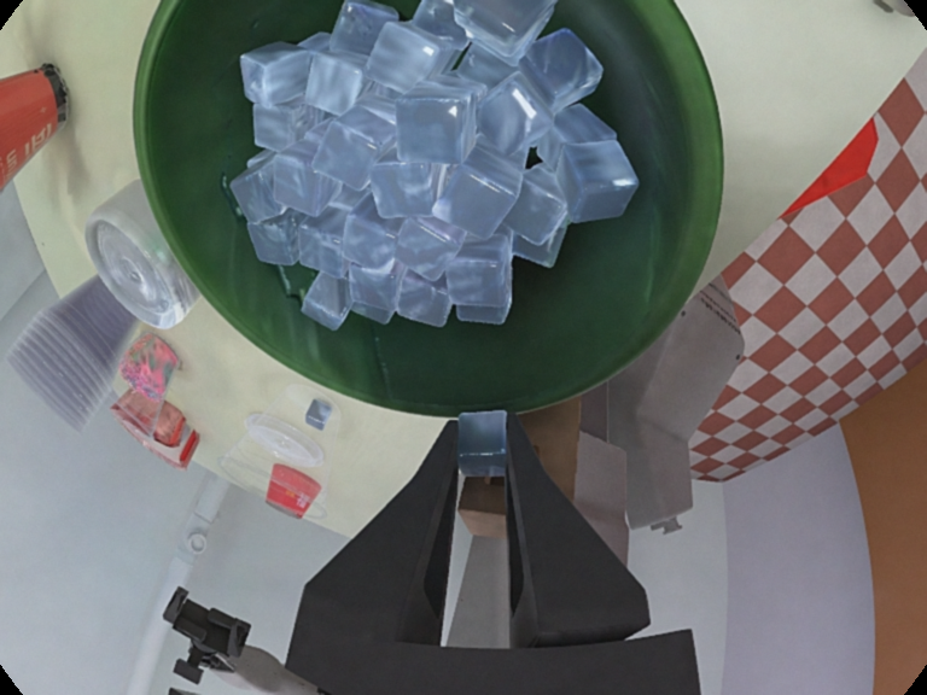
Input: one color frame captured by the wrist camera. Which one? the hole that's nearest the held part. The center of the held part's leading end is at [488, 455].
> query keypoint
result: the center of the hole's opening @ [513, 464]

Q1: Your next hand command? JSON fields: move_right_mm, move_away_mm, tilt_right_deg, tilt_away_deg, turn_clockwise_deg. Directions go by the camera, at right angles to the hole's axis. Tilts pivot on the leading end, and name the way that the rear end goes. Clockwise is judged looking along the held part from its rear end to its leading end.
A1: {"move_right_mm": 8.4, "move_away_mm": -1.1, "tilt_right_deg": 2, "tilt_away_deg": 1, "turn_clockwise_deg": 9}
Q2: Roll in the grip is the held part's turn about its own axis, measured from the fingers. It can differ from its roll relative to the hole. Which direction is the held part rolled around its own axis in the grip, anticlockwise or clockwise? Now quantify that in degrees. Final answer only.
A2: clockwise, 0.8°
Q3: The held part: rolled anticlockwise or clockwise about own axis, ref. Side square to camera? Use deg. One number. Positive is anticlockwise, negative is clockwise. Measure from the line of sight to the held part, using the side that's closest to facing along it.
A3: -17.9
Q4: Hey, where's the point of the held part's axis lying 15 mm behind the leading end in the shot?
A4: [482, 436]
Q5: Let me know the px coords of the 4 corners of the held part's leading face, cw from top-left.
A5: [465, 435], [513, 433], [513, 477], [462, 478]
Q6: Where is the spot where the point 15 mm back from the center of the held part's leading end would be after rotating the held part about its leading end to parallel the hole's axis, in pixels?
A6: [483, 435]
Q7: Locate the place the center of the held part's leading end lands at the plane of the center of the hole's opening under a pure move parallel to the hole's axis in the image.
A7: [491, 466]
